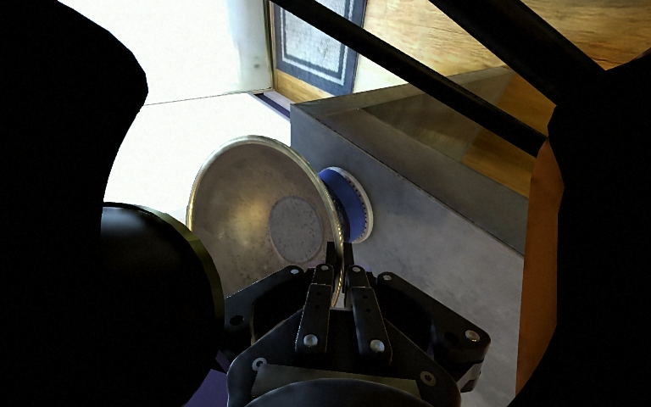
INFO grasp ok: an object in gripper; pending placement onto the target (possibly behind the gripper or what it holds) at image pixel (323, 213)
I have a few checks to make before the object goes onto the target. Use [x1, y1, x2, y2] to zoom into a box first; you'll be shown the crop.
[210, 130, 400, 320]
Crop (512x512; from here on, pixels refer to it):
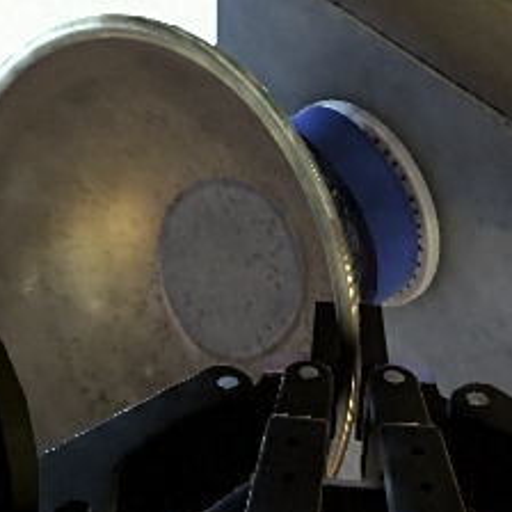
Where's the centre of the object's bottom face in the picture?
(226, 265)
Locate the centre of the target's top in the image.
(304, 226)
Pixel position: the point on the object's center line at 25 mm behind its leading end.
(190, 275)
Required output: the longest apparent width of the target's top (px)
209
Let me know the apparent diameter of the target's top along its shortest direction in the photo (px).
103
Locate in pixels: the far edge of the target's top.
(264, 247)
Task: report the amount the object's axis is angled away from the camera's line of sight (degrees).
38
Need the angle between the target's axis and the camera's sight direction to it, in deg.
61
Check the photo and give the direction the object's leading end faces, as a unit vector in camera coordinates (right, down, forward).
[0.49, -0.08, 0.87]
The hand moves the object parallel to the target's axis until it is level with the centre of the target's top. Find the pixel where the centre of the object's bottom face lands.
(286, 234)
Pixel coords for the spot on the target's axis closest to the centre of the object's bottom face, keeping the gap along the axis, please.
(241, 259)
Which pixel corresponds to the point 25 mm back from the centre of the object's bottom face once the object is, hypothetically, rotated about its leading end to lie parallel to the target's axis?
(178, 290)
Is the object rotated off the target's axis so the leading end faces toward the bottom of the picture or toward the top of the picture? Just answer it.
Down
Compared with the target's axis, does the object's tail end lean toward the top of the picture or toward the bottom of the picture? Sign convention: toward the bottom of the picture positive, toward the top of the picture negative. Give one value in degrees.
-7
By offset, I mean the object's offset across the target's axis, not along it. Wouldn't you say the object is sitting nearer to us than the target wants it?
No
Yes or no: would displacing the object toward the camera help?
Yes
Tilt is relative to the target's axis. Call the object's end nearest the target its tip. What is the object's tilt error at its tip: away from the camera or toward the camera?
The tip is off by 31° away from the camera.
